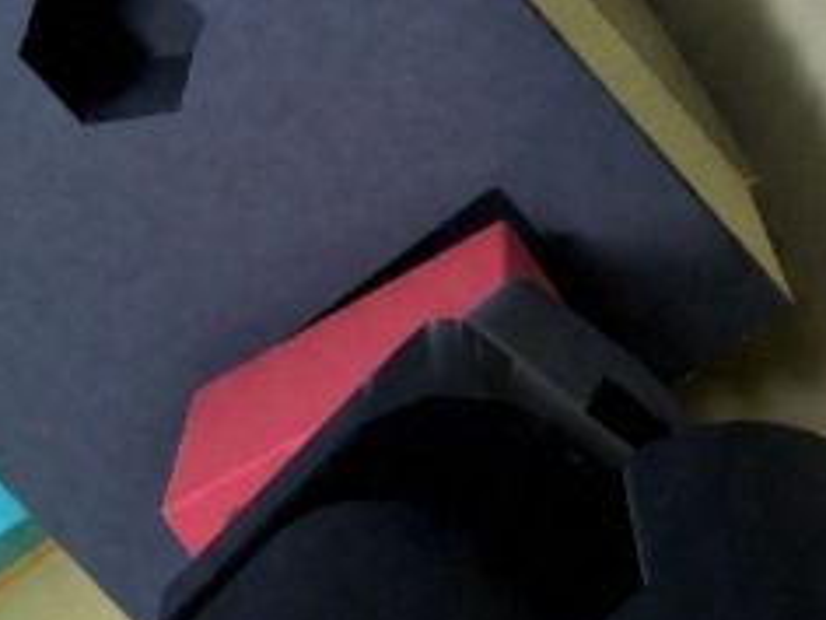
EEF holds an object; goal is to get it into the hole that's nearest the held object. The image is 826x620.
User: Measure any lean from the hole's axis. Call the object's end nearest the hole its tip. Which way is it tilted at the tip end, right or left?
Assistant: right

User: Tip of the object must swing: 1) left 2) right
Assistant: 1

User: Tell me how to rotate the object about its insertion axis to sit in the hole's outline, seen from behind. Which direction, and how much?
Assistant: Counterclockwise, 6 degrees

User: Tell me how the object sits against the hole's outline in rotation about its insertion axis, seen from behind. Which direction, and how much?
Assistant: Clockwise, 6 degrees

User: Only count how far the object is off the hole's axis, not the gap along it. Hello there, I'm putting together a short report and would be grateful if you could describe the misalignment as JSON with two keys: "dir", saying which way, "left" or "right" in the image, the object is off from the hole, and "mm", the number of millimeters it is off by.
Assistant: {"dir": "left", "mm": 1.1}
